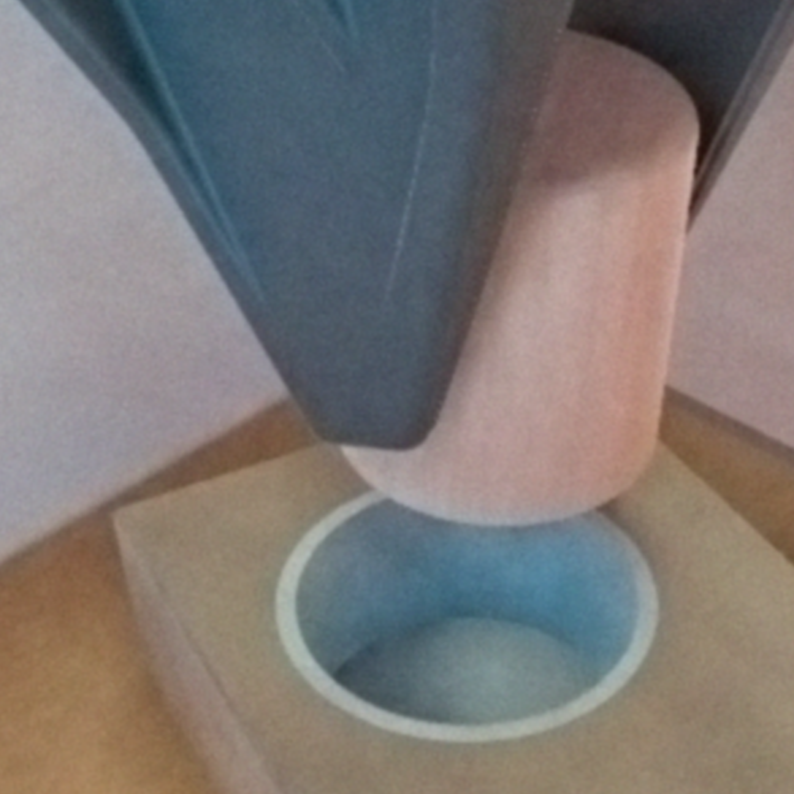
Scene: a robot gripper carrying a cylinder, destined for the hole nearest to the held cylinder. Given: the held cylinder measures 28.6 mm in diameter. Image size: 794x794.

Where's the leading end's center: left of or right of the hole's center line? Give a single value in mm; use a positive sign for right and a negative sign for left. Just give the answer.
2.2
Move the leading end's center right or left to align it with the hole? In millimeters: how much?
2.2 mm left
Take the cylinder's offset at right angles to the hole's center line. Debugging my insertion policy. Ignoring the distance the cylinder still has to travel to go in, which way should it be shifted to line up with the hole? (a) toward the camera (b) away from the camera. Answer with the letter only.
a
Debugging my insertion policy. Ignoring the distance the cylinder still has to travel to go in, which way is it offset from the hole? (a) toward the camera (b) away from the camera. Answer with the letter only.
b
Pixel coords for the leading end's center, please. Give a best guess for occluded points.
(497, 418)
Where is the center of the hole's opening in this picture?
(469, 594)
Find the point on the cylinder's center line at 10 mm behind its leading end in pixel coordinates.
(501, 324)
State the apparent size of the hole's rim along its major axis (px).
343
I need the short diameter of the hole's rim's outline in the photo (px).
240
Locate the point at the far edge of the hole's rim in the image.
(472, 485)
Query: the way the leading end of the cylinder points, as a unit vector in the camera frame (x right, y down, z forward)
[-0.07, 0.73, 0.68]
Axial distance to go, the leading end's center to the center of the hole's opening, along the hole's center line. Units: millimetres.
11.0 mm
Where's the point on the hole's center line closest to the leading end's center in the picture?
(470, 499)
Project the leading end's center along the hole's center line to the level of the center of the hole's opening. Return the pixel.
(495, 511)
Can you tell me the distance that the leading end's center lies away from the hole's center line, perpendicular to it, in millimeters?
11.5
